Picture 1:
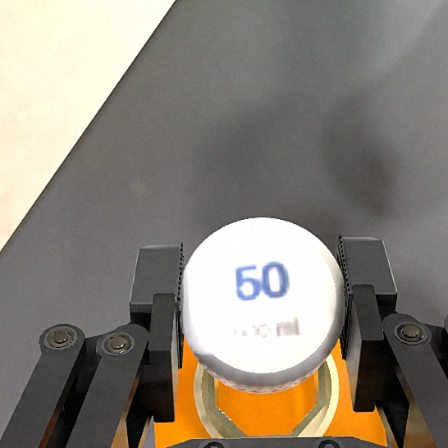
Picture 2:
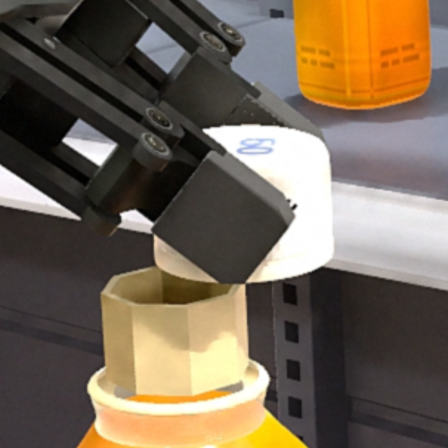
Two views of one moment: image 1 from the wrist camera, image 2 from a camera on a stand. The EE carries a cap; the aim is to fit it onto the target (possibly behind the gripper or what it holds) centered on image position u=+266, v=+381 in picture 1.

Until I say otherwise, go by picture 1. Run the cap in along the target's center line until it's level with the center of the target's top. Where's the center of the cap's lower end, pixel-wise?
(261, 317)

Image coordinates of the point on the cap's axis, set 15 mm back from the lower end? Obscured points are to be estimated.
(262, 302)

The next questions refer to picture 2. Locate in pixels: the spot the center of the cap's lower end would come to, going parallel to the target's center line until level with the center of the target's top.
(245, 285)

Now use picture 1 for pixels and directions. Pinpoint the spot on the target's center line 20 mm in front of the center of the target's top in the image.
(266, 373)

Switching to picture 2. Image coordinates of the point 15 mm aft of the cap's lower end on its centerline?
(240, 176)

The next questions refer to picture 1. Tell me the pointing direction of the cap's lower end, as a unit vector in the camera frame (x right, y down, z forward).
[-0.02, 0.29, 0.96]

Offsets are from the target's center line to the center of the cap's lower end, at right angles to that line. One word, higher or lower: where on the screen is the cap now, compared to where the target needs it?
higher

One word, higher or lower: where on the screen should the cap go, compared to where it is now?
lower

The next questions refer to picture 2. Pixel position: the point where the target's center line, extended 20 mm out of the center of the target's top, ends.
(167, 180)

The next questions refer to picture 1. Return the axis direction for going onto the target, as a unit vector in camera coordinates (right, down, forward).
[0.00, 0.28, 0.96]

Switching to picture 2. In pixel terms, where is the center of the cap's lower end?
(244, 256)

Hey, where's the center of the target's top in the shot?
(173, 285)

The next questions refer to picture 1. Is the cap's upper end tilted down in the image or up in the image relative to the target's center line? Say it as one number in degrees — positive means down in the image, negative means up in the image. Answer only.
0

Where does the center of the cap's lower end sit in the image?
(261, 314)

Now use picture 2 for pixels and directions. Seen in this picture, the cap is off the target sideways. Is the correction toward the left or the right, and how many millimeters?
Toward the left, 13.1 mm
